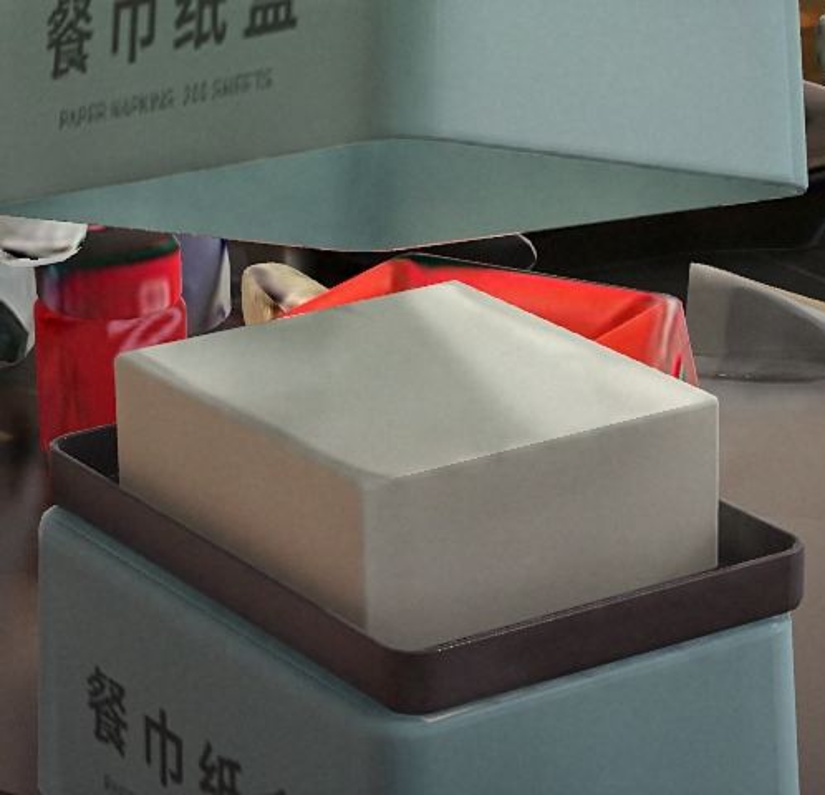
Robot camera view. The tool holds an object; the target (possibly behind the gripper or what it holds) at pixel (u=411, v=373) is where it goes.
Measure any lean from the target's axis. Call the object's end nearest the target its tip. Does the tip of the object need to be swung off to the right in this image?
Yes.
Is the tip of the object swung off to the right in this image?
No.
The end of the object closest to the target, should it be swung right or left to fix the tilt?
It should be swung right.
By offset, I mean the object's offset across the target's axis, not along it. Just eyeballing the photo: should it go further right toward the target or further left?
It should go further right.
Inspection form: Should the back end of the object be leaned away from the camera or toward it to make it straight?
The back end should be leaned 24° toward the camera.
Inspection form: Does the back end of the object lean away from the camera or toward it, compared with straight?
The back end leans 24° away from the camera.
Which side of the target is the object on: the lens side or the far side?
the lens side
